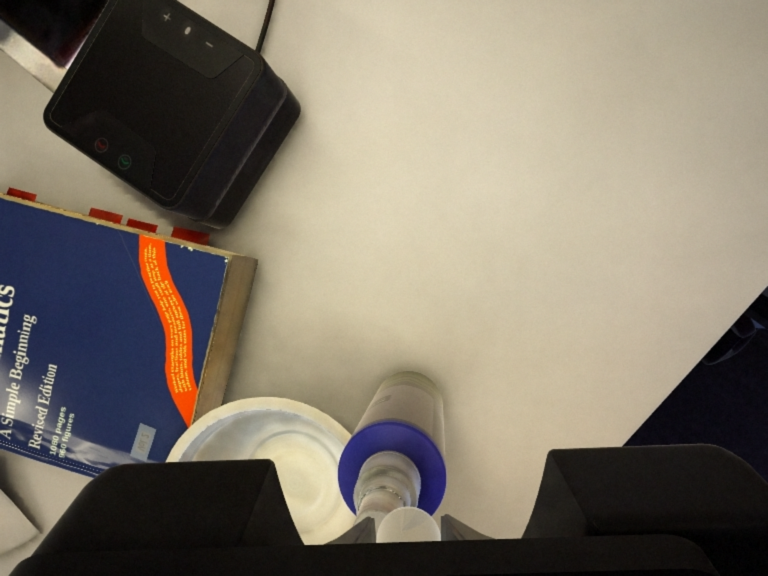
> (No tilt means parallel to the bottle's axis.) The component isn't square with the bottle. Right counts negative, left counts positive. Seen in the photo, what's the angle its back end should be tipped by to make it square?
3°

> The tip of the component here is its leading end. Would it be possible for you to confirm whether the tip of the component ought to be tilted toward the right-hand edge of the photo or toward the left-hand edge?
It ought to be tilted toward the right-hand edge.

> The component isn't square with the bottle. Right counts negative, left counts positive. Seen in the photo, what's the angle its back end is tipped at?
-3°

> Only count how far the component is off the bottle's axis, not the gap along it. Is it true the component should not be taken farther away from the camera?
No

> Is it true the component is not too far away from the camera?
Yes

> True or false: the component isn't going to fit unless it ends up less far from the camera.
False

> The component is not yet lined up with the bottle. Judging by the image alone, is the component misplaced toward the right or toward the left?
Toward the right

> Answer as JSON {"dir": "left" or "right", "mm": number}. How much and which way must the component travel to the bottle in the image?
{"dir": "left", "mm": 11.5}

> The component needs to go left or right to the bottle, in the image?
Left

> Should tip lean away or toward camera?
toward

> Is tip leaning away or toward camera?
away
